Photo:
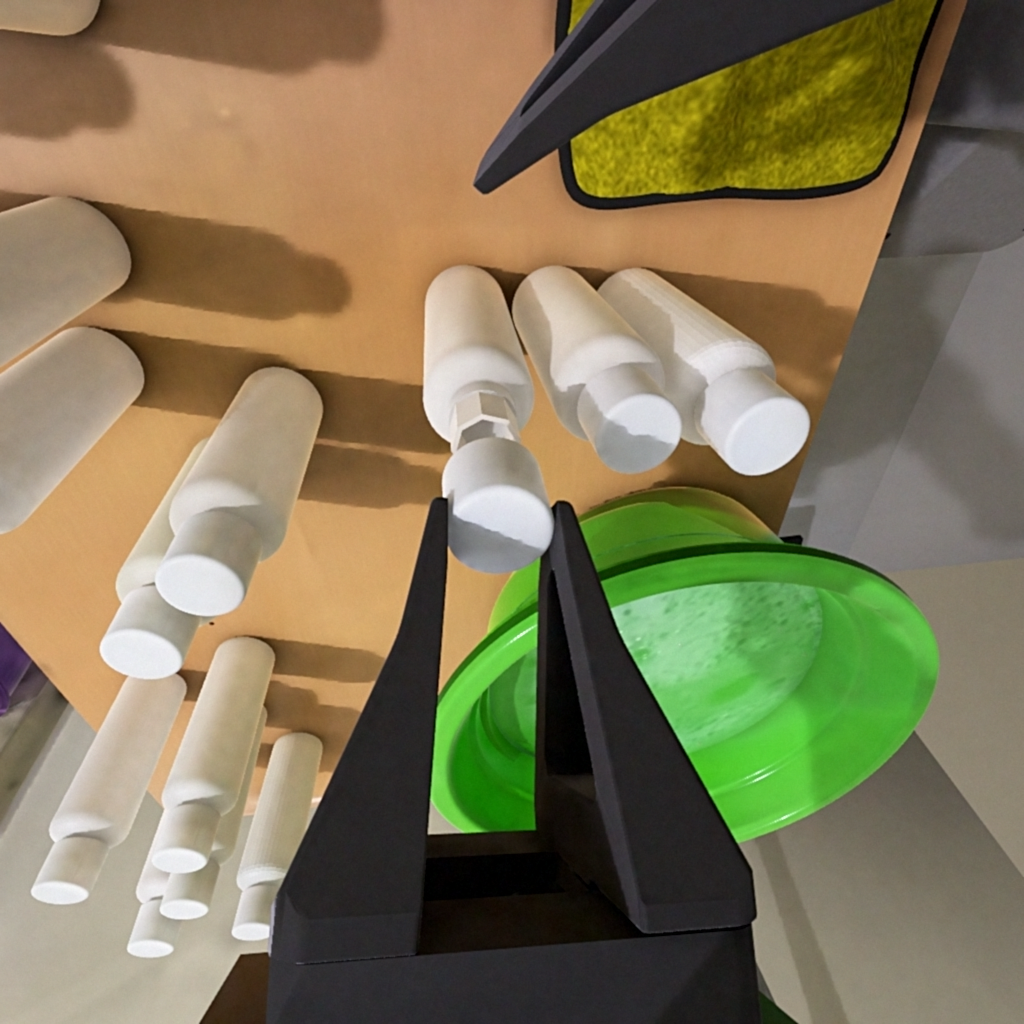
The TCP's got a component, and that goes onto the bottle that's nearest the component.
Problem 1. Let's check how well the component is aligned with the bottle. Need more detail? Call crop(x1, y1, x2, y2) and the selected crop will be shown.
crop(390, 330, 610, 550)
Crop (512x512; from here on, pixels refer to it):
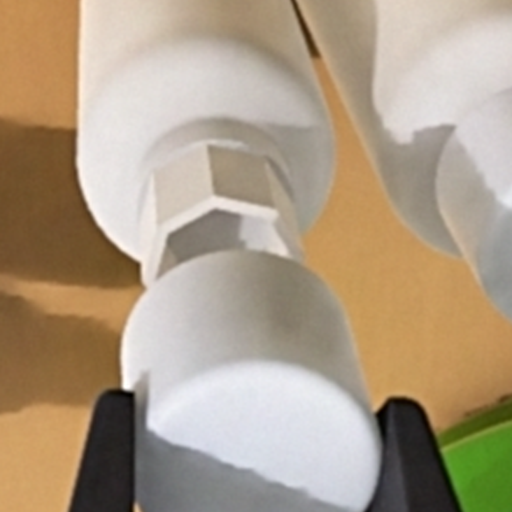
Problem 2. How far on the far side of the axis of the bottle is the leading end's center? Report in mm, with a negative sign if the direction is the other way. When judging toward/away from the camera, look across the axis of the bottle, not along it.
-1.7
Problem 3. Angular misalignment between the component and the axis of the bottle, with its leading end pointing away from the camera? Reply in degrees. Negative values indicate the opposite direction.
2
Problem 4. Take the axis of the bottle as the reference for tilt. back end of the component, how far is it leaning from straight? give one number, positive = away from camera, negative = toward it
-2°
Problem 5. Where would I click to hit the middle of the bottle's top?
(225, 270)
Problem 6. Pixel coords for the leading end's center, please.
(237, 349)
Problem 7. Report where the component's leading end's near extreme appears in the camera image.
(221, 248)
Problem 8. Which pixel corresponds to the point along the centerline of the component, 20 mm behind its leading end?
(255, 458)
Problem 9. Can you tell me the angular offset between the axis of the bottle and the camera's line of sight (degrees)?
31°
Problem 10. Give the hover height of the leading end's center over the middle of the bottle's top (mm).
19.8 mm
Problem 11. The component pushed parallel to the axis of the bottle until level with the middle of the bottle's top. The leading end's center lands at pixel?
(223, 258)
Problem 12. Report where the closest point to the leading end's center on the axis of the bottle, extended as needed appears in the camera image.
(239, 362)
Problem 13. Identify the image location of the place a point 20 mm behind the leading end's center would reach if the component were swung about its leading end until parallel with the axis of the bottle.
(255, 464)
